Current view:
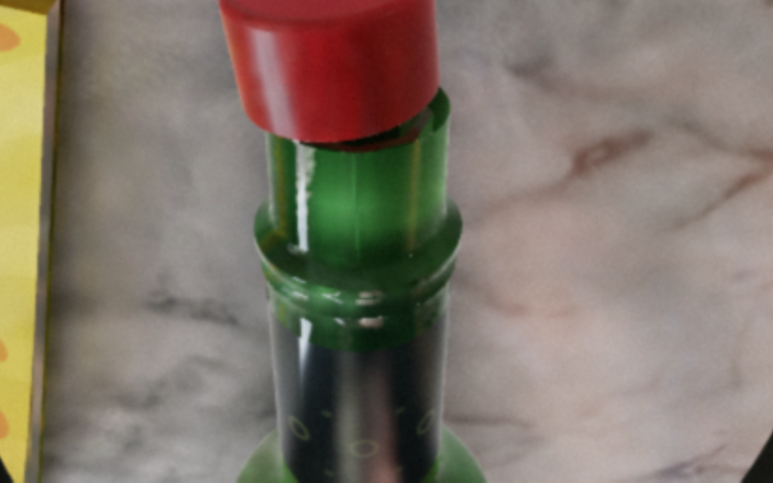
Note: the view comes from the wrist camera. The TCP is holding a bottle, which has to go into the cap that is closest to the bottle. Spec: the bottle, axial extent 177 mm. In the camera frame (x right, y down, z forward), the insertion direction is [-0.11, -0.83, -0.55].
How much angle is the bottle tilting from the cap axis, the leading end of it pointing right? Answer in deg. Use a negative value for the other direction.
6

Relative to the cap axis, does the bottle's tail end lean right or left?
Left

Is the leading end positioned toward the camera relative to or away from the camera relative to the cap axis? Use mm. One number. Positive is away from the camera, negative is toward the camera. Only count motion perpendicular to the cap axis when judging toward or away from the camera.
0.2

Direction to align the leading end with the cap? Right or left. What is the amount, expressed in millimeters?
Left, 1.6 mm

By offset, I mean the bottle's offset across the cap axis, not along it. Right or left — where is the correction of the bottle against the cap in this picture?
Left

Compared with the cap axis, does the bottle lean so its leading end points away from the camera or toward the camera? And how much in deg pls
Away, 4 degrees
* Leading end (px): (356, 103)
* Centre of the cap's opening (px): (340, 83)
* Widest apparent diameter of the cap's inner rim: 193 px
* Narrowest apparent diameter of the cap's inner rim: 100 px
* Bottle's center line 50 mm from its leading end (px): (360, 393)
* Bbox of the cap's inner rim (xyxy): [245, 37, 437, 141]
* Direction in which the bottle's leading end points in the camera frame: [0.00, -0.88, -0.48]
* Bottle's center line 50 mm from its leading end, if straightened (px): (394, 370)
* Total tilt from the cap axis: 8 degrees
